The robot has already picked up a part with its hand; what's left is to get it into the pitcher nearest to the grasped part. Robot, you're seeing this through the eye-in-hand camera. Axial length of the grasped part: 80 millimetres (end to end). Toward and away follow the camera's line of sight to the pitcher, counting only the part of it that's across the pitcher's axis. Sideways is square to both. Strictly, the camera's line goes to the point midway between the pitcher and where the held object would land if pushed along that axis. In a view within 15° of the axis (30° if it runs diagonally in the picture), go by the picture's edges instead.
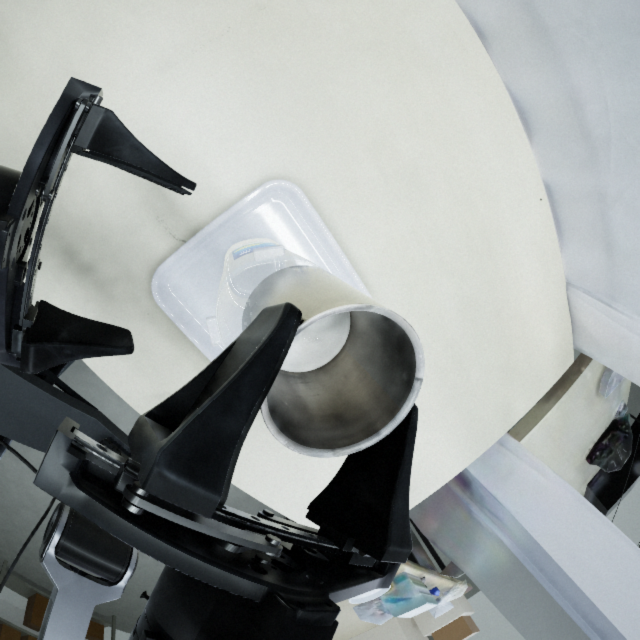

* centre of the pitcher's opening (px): (282, 322)
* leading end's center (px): (299, 322)
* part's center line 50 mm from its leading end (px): (325, 357)
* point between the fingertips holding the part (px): (350, 365)
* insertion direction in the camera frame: [-0.28, -0.34, 0.90]
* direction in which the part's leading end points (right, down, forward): [-0.30, -0.33, 0.90]
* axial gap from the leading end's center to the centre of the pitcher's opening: 1.0 mm
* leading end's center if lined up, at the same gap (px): (282, 323)
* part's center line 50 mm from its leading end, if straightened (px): (323, 359)
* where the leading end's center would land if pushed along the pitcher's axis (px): (299, 321)
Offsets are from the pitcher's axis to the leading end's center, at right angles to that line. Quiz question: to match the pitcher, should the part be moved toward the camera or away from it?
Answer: Toward it
